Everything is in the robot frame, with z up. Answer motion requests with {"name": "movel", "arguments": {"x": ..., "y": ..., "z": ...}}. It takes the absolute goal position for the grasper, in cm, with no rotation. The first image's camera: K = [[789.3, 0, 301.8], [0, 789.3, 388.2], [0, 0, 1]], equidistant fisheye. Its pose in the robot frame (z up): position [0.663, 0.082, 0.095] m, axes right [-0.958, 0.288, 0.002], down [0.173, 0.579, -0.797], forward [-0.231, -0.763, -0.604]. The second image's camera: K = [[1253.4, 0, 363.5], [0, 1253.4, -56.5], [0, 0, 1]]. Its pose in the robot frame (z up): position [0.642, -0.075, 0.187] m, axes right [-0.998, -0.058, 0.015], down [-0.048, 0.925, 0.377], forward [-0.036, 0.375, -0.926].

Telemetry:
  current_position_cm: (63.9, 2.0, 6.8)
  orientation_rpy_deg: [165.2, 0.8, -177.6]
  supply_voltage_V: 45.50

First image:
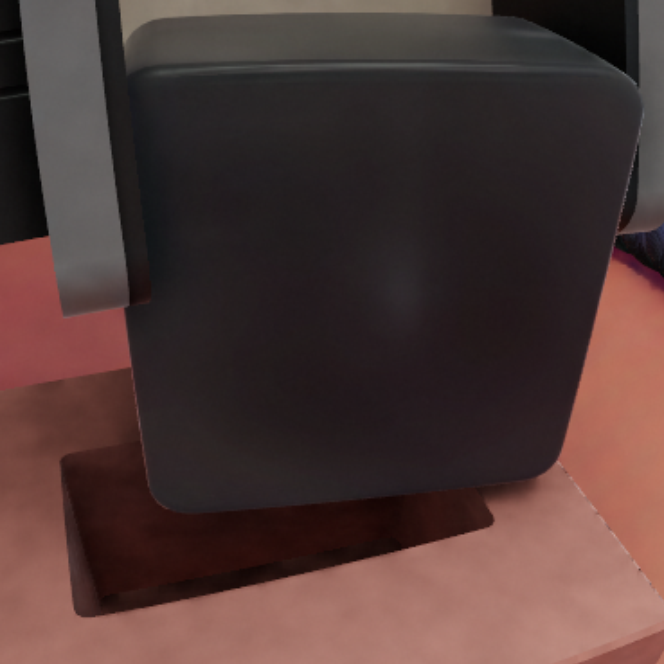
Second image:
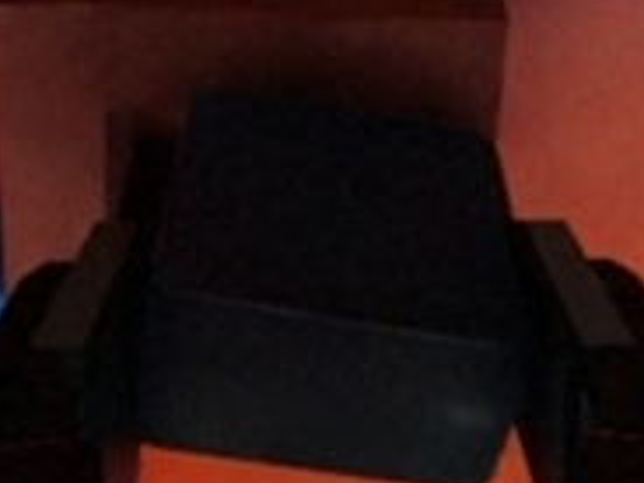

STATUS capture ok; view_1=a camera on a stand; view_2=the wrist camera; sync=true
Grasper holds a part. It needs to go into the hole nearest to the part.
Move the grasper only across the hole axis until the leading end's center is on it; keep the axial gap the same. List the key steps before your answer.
Now at (63.9, 2.0, 6.8)
Move by (1.0, 0.4, 0.0)
x: 63.9 + 1.0 = 64.9
y: 2.0 + 0.4 = 2.4
z: 6.8 + 0.0 = 6.8
So: {"name": "movel", "arguments": {"x": 64.9, "y": 2.4, "z": 6.8}}
